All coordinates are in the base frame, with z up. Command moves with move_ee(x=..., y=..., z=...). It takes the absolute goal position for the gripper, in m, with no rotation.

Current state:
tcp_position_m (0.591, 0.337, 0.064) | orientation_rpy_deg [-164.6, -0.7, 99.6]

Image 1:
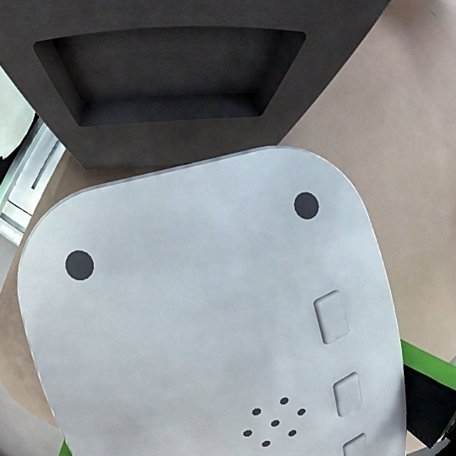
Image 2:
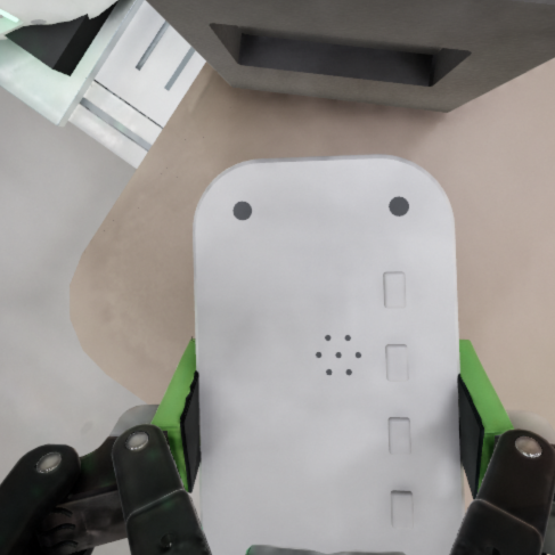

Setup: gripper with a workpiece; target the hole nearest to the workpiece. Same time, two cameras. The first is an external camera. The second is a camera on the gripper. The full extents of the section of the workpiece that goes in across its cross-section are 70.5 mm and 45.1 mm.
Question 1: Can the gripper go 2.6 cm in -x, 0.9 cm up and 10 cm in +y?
move_ee(x=0.565, y=0.437, z=0.073)
